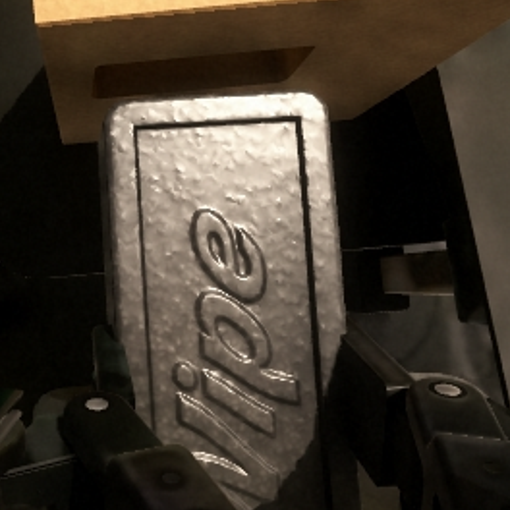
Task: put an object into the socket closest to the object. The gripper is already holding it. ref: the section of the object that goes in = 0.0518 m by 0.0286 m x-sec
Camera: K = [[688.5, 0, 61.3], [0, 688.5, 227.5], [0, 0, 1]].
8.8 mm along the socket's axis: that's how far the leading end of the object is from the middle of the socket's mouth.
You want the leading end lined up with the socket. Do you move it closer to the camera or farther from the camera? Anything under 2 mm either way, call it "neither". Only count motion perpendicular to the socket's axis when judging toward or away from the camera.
Farther
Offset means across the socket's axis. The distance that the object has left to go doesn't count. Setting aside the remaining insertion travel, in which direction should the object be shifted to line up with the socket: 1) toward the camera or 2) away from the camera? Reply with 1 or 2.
2
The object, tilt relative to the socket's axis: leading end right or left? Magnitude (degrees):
Right, 1.5°
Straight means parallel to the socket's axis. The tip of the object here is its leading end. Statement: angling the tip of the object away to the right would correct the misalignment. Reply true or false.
false
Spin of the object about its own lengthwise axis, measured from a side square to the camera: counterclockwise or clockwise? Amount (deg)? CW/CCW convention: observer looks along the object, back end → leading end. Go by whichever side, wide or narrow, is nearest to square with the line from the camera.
Clockwise, 10.2°
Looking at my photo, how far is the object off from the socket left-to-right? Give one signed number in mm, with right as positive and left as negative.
+1.0 mm
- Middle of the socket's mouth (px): (195, 74)
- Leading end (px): (202, 104)
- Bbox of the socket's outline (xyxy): [91, 45, 320, 99]
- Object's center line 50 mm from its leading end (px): (216, 311)
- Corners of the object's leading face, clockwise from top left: (110, 93), (315, 81), (281, 113), (107, 124)
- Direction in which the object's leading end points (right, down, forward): [-0.05, -0.99, 0.10]
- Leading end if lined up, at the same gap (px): (198, 109)
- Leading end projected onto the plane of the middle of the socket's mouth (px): (199, 69)
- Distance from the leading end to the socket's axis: 4.1 mm
